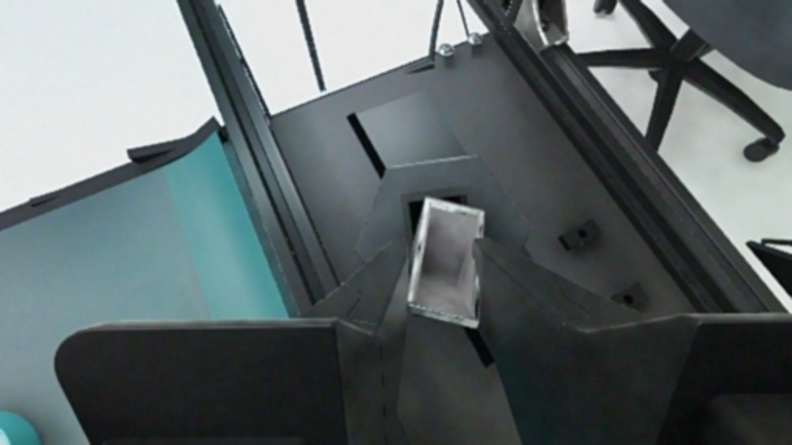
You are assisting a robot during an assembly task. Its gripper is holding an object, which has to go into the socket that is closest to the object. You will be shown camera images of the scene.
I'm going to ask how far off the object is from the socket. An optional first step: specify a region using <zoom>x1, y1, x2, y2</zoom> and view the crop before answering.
<zoom>390, 190, 550, 350</zoom>
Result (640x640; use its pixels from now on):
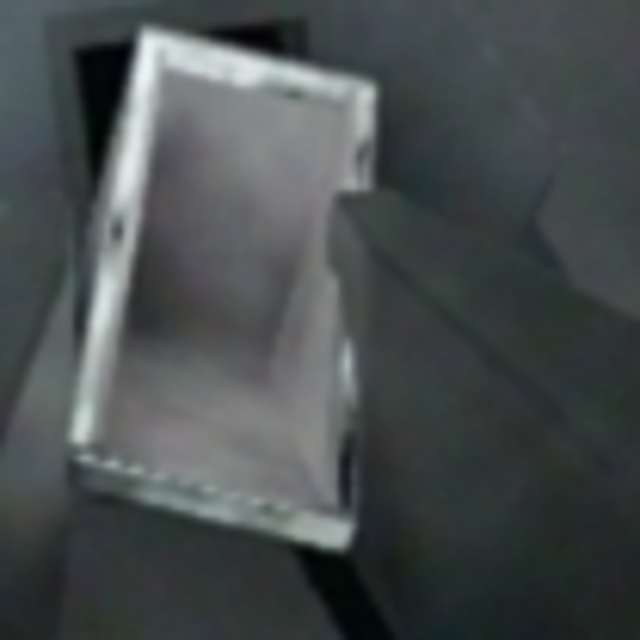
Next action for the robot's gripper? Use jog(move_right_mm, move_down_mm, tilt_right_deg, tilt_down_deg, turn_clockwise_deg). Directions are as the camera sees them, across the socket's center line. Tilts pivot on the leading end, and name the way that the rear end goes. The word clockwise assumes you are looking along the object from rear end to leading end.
jog(0.0, -0.2, 0, 0, -22)
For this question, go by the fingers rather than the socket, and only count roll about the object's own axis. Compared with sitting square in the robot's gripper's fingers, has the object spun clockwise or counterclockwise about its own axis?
clockwise
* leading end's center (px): (212, 213)
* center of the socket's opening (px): (207, 198)
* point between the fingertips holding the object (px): (176, 263)
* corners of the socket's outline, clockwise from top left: (69, 48), (305, 16), (340, 344), (112, 371)
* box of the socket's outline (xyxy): [69, 16, 340, 371]
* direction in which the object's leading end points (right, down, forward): [0.03, -0.15, 0.99]
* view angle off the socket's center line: 13°
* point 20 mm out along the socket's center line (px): (230, 256)
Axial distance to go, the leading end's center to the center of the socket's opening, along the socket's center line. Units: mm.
Unclear from nearly end-on: probably 0 to 11 mm. A side view would settle it.
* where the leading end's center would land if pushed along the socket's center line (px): (207, 200)
